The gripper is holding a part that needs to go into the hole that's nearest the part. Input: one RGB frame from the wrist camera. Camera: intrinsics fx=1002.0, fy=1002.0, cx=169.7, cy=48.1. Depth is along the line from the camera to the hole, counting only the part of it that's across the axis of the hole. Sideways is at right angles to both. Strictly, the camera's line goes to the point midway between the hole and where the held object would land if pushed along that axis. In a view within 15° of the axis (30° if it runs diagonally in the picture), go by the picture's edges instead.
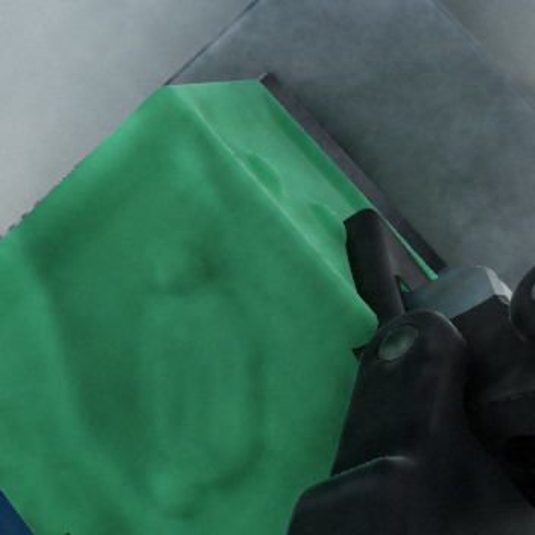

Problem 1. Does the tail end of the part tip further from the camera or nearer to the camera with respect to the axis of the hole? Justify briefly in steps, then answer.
Leading end at [247, 290]
50 mm back along its center line: [158, 377]
If it were straight, that would be at [188, 408]
The difference has a component of 11.5 px nearer to the camera
At about 7.27 px/mm, that's 11.5 / 7.27 = 1.6 mm
Its tail end leans asin(1.6 / 50) = 2° that way, so its leading end points further from the camera
=> Nearer
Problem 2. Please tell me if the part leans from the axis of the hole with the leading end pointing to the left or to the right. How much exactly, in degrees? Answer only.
Right, 6 degrees
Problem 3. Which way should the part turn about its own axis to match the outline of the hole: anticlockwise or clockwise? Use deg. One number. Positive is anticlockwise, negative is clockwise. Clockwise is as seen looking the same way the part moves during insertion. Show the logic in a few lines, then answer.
Across its leading end, its midline runs from [149, 175] to [352, 413]
Matched to the hole, that would run from [151, 173] to [349, 415]
So it's rolled about 1° anticlockwise
=> -1
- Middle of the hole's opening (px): [258, 276]
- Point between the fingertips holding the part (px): [256, 338]
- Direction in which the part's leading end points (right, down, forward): [0.30, 0.01, 0.95]
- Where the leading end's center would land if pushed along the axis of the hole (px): [254, 276]
